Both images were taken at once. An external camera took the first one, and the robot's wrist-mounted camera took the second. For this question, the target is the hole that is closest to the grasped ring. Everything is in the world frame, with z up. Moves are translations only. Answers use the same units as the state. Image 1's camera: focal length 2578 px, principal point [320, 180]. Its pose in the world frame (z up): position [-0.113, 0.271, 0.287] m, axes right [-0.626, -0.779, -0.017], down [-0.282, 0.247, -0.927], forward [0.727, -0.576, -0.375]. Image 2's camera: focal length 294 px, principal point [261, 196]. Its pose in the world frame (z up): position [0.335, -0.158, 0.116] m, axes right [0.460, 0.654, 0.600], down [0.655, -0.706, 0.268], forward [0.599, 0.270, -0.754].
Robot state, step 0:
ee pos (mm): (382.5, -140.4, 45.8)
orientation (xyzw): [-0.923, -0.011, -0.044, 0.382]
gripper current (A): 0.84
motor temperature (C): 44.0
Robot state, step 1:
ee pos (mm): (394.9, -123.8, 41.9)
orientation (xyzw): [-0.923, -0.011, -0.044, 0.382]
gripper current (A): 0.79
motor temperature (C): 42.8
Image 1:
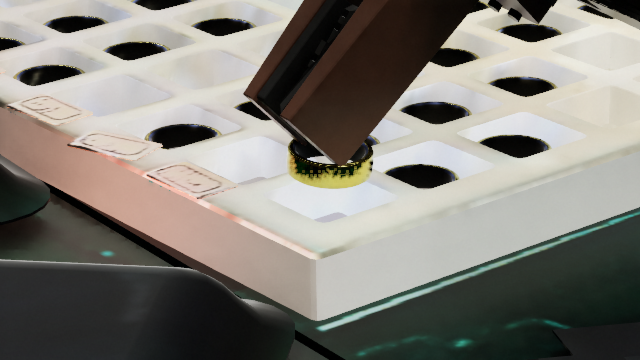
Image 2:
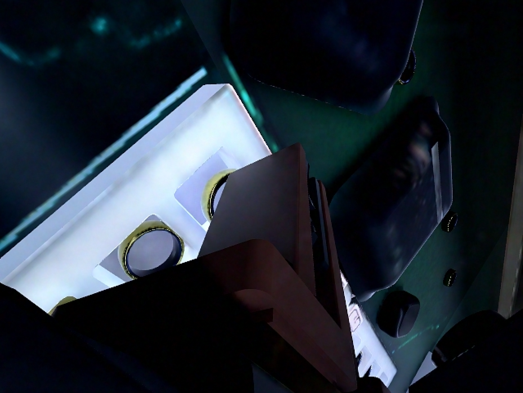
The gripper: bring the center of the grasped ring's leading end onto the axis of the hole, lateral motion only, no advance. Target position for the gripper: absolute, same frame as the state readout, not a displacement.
(394.6, -124.0, 41.9)
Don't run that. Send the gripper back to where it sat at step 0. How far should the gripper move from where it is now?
(-12.4, -16.6, 3.9)
